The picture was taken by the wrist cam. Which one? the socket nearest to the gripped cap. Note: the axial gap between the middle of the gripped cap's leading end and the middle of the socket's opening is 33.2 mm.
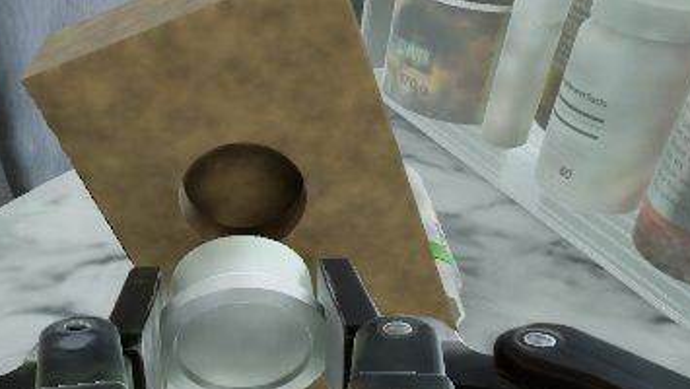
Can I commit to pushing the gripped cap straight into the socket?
No. Swing the gripped cap's rear end 5.8 deg closer to the camera, pivoting on its leading end. Then push it straight in.
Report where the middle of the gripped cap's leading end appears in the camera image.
(240, 287)
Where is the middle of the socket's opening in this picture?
(243, 199)
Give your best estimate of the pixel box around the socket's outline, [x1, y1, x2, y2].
[179, 143, 306, 250]
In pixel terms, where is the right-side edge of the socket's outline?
(306, 199)
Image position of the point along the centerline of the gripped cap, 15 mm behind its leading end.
(243, 343)
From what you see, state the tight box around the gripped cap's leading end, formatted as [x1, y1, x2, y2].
[170, 234, 310, 334]
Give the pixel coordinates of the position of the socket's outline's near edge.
(243, 142)
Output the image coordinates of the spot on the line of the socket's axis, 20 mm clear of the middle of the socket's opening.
(243, 248)
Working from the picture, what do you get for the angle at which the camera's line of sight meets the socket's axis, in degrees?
32.9 deg
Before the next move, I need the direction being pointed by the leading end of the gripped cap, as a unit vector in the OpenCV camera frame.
[-0.04, -0.64, 0.77]
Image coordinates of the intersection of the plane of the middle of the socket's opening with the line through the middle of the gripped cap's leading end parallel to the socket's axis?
(241, 199)
